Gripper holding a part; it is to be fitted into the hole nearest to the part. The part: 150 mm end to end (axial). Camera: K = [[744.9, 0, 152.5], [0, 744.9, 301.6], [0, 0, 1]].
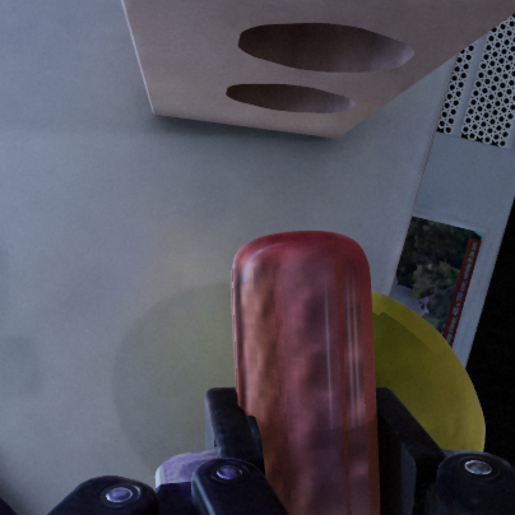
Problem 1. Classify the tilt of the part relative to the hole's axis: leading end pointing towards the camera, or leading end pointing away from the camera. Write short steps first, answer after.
If it were straight, the part would be seen about 88° from end-on
It's seen about 86° from end-on
Its back end leans 88 - 86 = 2° towards the camera, so its leading end points away from the camera
Answer: Away
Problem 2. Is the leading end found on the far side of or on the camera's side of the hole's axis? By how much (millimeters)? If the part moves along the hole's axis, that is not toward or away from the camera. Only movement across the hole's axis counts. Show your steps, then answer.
Leading end at (296, 231), hole at (322, 50)
Gap along the axis ≈ 35.2 mm
Pushed straight in, it lands at (322, 60)
Its miss has a component of 10.3 px away from the camera
Scale that way ≈ 1.34 px/mm
Offset = 10.3 / 1.34 = 7.7 mm
Answer: Far side, 7.7 mm
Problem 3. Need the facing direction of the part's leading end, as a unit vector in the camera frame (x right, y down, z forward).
[-0.05, -1.00, -0.01]
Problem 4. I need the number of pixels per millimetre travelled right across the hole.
5.2
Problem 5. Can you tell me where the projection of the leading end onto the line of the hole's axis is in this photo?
(295, 229)
